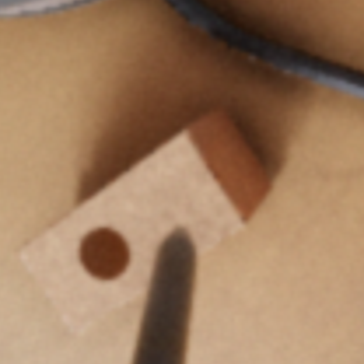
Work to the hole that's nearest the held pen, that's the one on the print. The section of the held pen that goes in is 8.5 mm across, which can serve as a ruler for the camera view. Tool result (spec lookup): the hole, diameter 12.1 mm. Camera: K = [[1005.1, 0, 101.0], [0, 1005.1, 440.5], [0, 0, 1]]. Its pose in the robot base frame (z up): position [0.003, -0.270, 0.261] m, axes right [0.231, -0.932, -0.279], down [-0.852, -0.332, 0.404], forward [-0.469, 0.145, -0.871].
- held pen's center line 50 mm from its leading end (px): (163, 332)
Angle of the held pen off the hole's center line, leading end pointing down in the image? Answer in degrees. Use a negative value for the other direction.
-7
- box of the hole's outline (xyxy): [78, 227, 130, 280]
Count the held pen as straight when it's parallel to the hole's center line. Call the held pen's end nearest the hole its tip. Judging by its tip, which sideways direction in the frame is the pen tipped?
Left
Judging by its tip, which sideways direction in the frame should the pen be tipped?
Right
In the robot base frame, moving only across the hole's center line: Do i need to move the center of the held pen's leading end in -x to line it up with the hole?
yes
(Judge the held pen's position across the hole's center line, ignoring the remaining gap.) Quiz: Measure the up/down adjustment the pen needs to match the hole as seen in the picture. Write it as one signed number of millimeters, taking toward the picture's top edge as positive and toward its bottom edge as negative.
-9 mm
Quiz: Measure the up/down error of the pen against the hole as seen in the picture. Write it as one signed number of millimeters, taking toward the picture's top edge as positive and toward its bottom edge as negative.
+9 mm
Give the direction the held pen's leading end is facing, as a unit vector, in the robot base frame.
[0.08, 0.18, -0.98]
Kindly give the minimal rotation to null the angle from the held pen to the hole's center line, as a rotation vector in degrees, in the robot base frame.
[-10, 5, 0]
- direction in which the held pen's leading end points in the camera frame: [0.13, -0.53, 0.84]
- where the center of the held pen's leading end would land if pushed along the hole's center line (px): (189, 220)
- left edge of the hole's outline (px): (78, 252)
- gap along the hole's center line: 9 mm
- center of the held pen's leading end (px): (181, 229)
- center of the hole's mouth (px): (104, 254)
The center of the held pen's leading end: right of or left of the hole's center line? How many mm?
right, 19 mm
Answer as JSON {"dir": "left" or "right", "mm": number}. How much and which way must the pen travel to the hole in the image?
{"dir": "left", "mm": 19}
